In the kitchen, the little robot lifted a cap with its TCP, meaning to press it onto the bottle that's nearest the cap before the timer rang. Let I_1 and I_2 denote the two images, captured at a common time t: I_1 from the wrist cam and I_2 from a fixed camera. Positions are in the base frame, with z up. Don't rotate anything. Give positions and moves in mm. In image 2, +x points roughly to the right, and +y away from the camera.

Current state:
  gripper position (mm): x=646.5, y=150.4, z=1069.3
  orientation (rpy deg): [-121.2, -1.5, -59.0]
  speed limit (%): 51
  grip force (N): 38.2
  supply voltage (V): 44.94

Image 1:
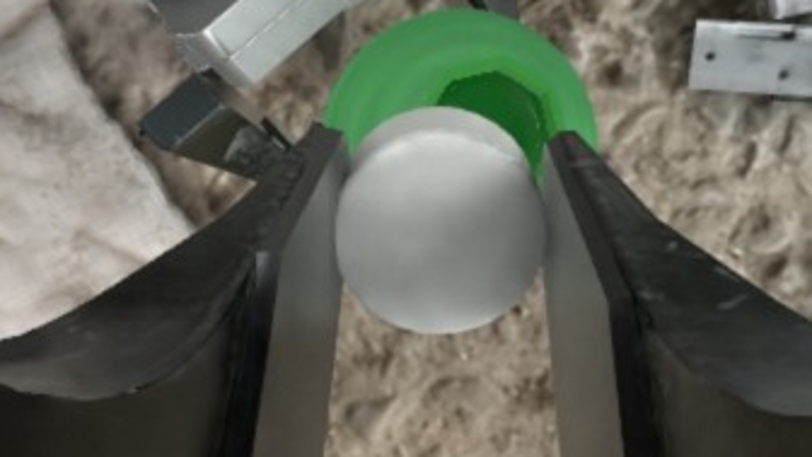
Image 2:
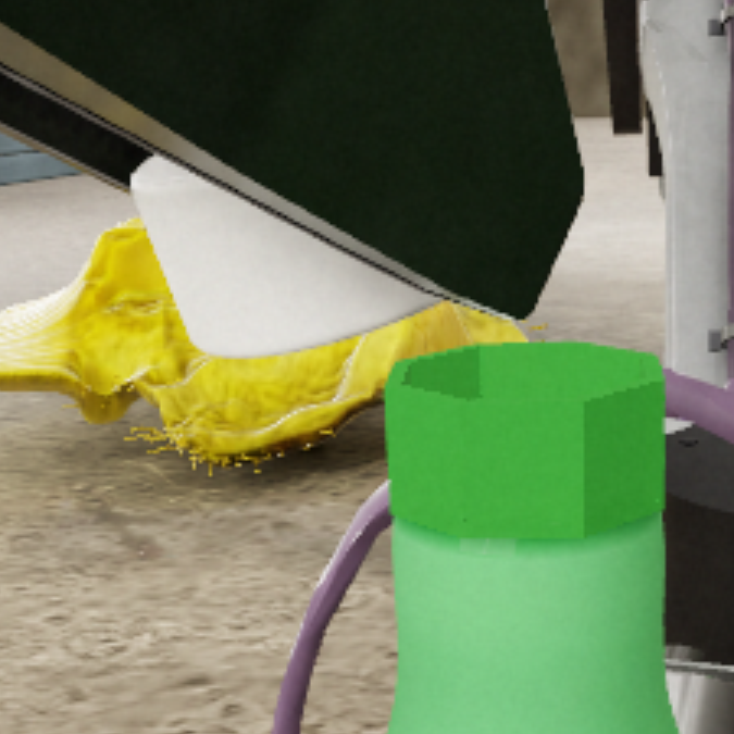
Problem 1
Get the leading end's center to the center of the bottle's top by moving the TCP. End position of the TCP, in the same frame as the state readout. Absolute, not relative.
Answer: x=660.5, y=148.7, z=1061.9
